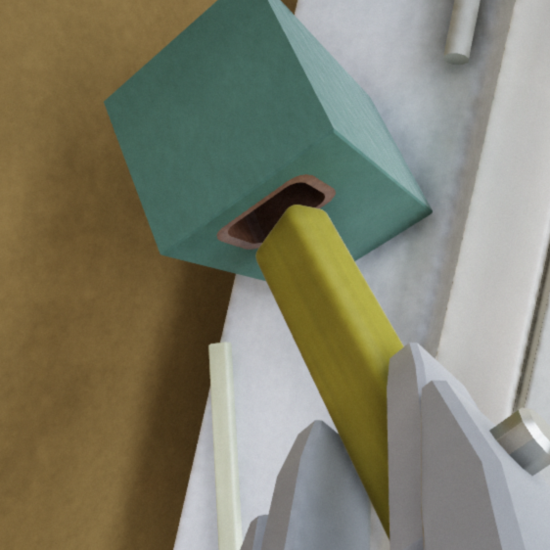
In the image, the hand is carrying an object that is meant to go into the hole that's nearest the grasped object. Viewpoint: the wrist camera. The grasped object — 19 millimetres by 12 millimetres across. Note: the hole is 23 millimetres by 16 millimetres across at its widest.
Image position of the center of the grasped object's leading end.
(287, 229)
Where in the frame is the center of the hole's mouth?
(277, 214)
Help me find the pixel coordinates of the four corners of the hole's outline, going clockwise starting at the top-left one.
(221, 233), (298, 178), (330, 197), (258, 245)
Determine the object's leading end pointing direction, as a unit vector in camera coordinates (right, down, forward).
[-0.41, -0.78, 0.48]
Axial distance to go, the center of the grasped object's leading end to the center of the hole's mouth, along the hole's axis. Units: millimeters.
4.8 mm
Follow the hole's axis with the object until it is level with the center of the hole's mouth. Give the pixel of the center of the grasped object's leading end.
(279, 213)
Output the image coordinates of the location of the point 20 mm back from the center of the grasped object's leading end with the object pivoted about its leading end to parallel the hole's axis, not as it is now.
(320, 302)
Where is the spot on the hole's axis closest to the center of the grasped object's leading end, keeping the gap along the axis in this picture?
(284, 231)
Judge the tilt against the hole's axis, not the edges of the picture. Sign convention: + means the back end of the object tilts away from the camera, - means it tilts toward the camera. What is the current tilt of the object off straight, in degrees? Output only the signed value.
-11
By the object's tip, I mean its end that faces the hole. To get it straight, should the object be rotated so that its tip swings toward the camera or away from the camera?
Toward the camera
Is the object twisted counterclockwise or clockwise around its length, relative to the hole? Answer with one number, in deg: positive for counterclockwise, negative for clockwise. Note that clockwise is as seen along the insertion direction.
+19
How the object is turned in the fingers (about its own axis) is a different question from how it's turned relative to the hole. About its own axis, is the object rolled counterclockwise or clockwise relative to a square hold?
Counterclockwise
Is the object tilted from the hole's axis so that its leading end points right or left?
Left
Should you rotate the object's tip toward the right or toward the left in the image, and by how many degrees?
Toward the right, 3°
